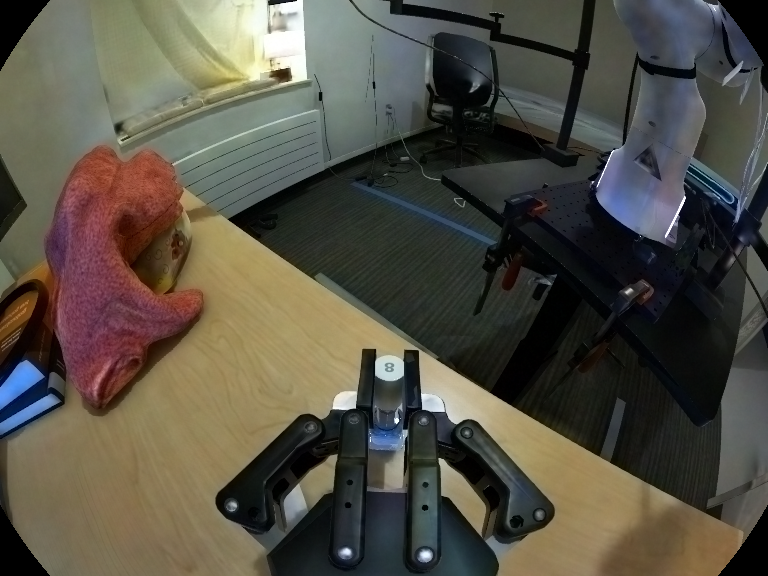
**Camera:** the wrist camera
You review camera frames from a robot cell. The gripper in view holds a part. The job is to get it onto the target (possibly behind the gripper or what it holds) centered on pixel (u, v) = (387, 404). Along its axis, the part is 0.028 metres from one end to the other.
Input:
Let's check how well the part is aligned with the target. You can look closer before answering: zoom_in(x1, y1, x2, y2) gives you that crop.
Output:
zoom_in(340, 360, 440, 460)
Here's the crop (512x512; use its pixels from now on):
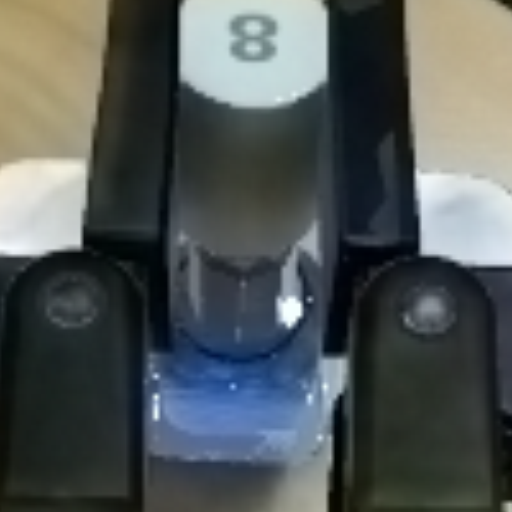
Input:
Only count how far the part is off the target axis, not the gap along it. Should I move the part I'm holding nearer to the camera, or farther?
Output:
I should move it farther.
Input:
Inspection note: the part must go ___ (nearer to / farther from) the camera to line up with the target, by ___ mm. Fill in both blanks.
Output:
Farther from, 2.7 mm
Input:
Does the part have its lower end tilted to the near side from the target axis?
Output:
Yes
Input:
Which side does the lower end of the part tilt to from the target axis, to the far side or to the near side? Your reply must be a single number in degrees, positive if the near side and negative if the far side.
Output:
+10
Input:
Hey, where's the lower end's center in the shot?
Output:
(243, 191)
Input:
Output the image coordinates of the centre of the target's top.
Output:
(244, 229)
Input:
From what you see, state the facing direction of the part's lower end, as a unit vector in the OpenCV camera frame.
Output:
[-0.03, 0.81, 0.59]
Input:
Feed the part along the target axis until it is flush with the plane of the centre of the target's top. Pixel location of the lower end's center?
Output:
(240, 249)
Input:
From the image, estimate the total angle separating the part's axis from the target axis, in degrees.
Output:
10°
